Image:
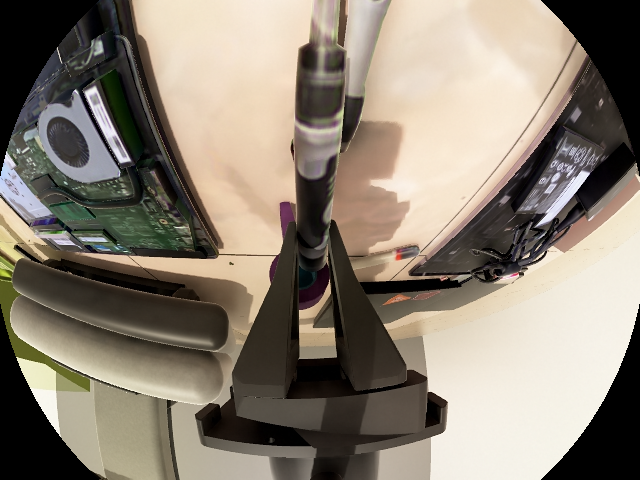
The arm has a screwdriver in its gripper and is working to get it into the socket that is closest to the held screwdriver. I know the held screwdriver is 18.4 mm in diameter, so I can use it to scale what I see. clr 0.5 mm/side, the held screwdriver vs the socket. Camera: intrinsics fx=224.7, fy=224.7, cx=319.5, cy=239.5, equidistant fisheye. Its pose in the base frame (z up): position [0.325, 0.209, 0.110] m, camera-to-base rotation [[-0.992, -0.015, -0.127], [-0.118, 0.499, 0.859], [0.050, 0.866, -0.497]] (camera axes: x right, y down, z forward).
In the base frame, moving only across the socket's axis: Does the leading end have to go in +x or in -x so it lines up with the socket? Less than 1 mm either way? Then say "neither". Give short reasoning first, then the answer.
Move right ≈ -6.4 mm, along [-0.99, 0.00, 0.16]
Move away from the camera ≈ -9.3 mm, along [-0.16, 0.00, -0.99]
x: -6.4 × -0.99 + -9.3 × -0.16 = 7.8 mm
Final answer: +x
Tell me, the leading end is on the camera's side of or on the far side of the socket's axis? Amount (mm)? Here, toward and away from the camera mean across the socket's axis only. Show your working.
Leading end at (312, 259), socket at (299, 273)
Gap along the axis ≈ 3.1 mm
Pushed straight in, it lands at (311, 261)
Its miss has a component of 13.3 px away from the camera
Scale that way ≈ 1.43 px/mm
Offset = 13.3 / 1.43 = 9.3 mm
Final answer: 9.3 mm to the far side
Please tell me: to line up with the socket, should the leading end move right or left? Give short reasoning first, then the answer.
Leading end at (312, 259), socket at (299, 273)
Gap along the axis ≈ 3.1 mm
Pushed straight in, it lands at (311, 261)
Its miss has a component of 10.0 px right
Scale that way ≈ 1.56 px/mm
Offset = 10.0 / 1.56 = 6.4 mm
Final answer: Left
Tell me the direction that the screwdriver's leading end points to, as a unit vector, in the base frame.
[-0.07, 1.00, 0.01]
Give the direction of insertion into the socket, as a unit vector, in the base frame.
[0.00, 1.00, 0.00]
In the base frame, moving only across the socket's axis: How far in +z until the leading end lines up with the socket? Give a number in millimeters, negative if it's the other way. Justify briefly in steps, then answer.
Move right ≈ -6.4 mm, along [-0.99, 0.00, 0.16]
Move away from the camera ≈ -9.3 mm, along [-0.16, 0.00, -0.99]
z: -6.4 × 0.16 + -9.3 × -0.99 = 8.2 mm
Final answer: 8.2
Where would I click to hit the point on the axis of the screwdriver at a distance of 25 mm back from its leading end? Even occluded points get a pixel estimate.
(312, 239)
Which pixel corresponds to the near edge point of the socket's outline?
(297, 287)
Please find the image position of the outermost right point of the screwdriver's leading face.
(326, 261)
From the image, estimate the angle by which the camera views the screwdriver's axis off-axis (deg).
25
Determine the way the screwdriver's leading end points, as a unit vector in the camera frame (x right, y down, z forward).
[-0.05, 0.51, 0.86]
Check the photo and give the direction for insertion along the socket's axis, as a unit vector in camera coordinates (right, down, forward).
[-0.12, 0.50, 0.86]
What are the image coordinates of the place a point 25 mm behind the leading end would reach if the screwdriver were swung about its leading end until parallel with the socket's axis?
(316, 239)
